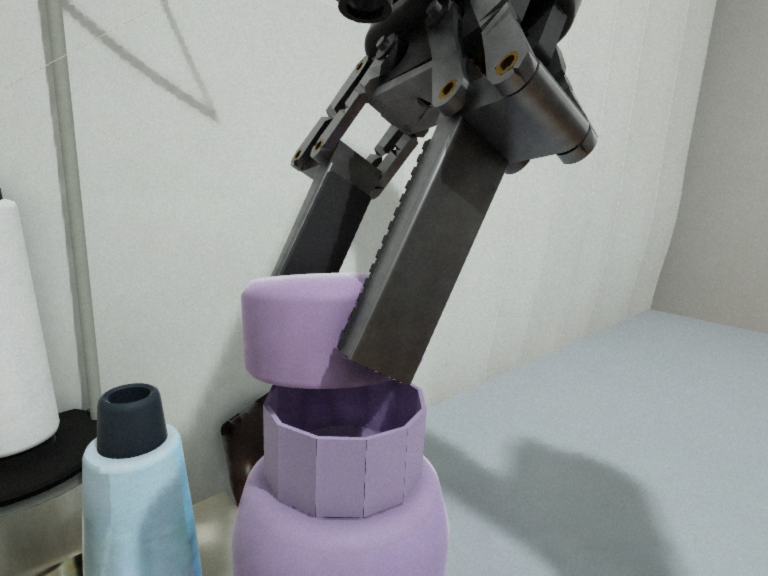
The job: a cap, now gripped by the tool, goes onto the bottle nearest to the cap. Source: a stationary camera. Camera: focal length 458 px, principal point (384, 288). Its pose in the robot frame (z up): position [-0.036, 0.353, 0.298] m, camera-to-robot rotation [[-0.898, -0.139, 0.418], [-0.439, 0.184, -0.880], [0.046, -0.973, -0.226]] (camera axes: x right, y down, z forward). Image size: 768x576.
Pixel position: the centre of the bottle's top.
(346, 396)

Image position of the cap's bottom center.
(336, 361)

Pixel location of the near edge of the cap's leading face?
(333, 389)

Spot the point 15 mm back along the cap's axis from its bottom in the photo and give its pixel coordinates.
(334, 315)

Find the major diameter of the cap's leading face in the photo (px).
178

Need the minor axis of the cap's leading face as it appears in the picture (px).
47

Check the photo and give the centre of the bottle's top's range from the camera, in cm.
14.6 cm

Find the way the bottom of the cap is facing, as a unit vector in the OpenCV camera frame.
[0.02, 0.99, 0.10]

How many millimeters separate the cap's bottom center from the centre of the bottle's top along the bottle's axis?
8.6 mm

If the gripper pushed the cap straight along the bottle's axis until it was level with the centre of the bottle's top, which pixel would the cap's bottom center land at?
(335, 386)

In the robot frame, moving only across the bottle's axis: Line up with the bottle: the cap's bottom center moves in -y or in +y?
+y

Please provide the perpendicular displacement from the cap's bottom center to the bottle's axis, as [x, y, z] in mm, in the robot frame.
[-6.7, 4.2, 0.0]

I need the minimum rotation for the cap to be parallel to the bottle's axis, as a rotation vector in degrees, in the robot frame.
[-5, -6, 0]

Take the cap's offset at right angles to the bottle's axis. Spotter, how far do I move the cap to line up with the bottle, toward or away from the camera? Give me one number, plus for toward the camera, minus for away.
+7.1 mm

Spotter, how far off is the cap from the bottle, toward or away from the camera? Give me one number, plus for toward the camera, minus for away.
-7.1 mm

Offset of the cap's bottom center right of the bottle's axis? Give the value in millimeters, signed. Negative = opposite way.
-3.6

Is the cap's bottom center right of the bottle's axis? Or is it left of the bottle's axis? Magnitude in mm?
3.6 mm left

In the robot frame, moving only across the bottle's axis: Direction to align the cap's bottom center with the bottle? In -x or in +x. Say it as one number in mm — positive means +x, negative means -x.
-6.7

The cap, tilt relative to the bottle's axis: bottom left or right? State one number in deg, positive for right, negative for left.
3

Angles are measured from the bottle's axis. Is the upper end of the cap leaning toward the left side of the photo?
Yes

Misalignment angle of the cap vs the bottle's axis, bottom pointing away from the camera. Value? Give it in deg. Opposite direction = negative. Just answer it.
-7

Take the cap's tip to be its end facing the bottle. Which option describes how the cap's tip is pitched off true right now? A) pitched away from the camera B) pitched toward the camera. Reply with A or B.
B
